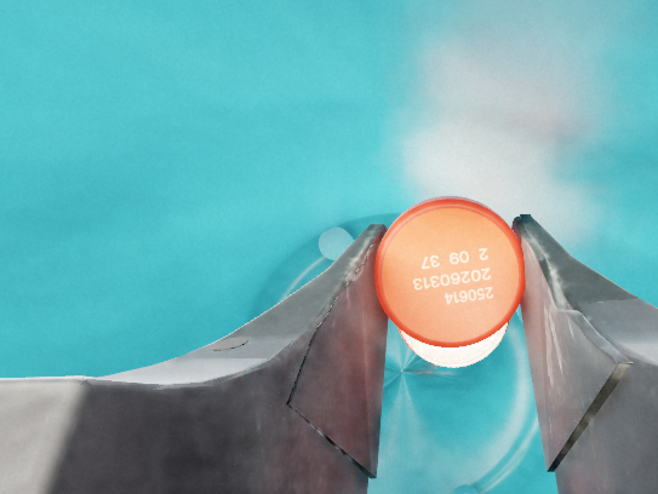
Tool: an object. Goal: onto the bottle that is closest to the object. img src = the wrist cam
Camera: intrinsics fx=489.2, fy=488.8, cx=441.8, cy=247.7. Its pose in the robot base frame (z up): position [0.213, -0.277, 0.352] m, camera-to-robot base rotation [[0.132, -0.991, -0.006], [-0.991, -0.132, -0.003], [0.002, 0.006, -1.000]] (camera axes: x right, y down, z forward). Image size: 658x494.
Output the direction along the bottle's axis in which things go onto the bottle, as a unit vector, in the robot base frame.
[0.00, 0.00, -1.00]

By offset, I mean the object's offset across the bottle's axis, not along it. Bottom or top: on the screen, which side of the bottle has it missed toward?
top

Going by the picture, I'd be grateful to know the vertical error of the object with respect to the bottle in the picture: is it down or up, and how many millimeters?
Up, 16.3 mm

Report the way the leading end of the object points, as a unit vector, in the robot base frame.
[0.15, 0.02, -0.99]

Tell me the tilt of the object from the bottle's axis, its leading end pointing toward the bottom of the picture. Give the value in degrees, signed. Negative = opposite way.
-9

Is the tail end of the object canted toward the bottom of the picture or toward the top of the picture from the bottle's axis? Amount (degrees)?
9 degrees down

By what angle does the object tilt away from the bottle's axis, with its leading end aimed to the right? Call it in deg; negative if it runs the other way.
0
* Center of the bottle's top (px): (453, 313)
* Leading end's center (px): (449, 267)
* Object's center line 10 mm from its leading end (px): (450, 275)
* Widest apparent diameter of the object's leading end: 143 px
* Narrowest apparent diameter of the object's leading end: 139 px
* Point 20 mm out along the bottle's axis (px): (454, 323)
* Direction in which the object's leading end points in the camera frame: [0.00, -0.16, 0.99]

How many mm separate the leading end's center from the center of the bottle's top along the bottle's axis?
Hard to tell from nearly end-on: probably 20 to 37 mm. A look from the side would help.
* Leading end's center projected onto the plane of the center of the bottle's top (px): (448, 264)
